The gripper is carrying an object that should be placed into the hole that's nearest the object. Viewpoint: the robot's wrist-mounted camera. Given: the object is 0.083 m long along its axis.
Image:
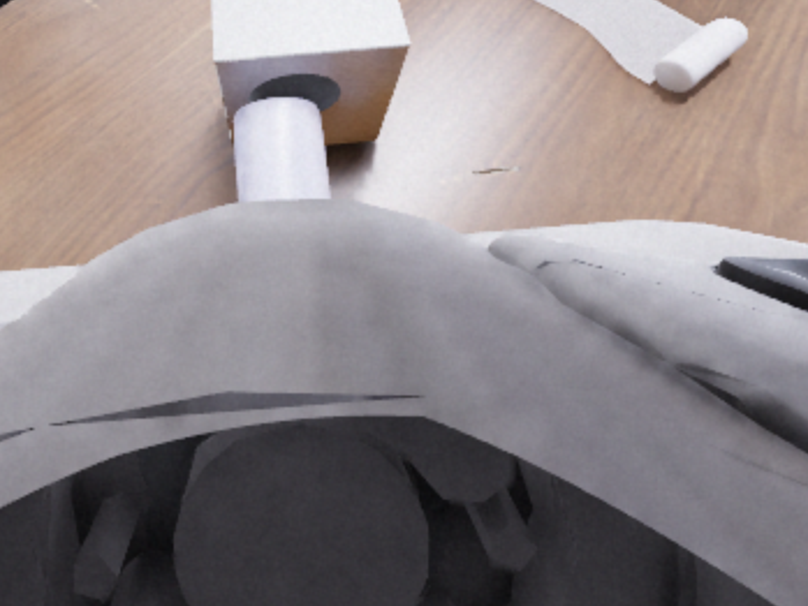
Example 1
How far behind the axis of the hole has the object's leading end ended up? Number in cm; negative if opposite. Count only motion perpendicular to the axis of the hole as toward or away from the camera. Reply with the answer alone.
0.39
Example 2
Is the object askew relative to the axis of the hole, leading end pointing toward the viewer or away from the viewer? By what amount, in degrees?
toward, 5°
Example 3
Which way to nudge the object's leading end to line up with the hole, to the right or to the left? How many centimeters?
right, 0.82 cm
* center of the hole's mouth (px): (294, 97)
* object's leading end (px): (276, 113)
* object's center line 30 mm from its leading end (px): (282, 183)
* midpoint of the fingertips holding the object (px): (290, 256)
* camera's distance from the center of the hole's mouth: 19.4 cm
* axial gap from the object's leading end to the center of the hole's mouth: 0.42 cm
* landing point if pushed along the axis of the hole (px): (275, 105)
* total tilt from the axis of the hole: 5°
